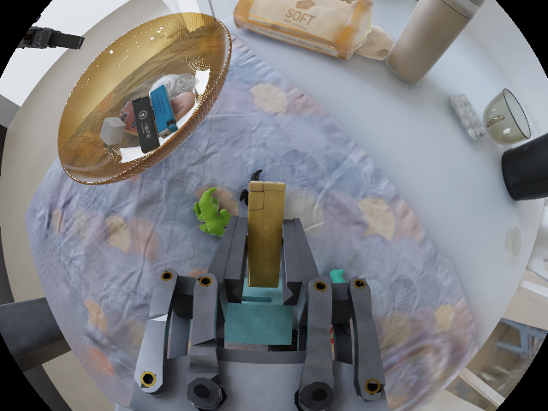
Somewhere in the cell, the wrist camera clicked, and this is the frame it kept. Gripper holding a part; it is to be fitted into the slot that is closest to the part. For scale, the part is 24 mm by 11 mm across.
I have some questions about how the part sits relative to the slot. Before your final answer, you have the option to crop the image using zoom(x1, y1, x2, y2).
zoom(210, 130, 400, 320)
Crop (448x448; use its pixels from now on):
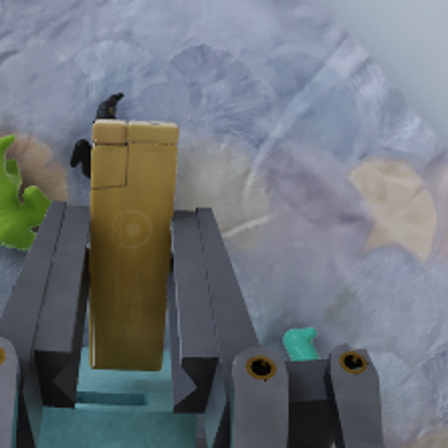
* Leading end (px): [125, 363]
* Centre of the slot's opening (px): [108, 398]
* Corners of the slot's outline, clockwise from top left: [71, 390], [149, 394], [149, 406], [64, 402]
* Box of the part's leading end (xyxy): [88, 353, 162, 373]
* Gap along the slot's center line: 8 mm
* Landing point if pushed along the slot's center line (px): [125, 385]
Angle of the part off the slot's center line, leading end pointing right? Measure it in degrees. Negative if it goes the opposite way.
-1
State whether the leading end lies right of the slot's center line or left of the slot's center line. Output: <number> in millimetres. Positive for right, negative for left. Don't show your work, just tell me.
+5
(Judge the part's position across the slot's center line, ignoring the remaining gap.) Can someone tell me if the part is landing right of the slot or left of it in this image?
It's landing right of it.
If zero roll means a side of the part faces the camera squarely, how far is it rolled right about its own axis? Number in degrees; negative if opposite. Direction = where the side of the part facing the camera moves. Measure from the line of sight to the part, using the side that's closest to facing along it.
+1
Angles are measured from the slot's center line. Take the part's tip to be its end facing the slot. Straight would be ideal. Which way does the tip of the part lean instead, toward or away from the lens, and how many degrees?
Away from the lens, 21°
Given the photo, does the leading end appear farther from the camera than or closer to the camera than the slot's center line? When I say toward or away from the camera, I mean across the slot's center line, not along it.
Farther
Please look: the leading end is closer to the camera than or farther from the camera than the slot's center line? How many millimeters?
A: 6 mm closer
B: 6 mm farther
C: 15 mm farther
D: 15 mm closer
C
